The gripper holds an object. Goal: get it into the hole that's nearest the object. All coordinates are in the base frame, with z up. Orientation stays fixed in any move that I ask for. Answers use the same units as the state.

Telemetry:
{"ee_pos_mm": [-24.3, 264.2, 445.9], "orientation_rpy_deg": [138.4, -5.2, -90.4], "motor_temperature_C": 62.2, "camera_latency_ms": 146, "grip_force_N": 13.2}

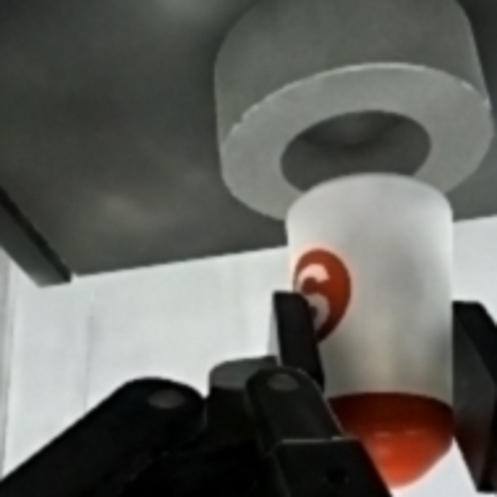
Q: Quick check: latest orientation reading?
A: [138.4, -5.2, -90.4]
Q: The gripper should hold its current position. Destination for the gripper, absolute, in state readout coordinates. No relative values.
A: [-24.3, 264.2, 445.9]
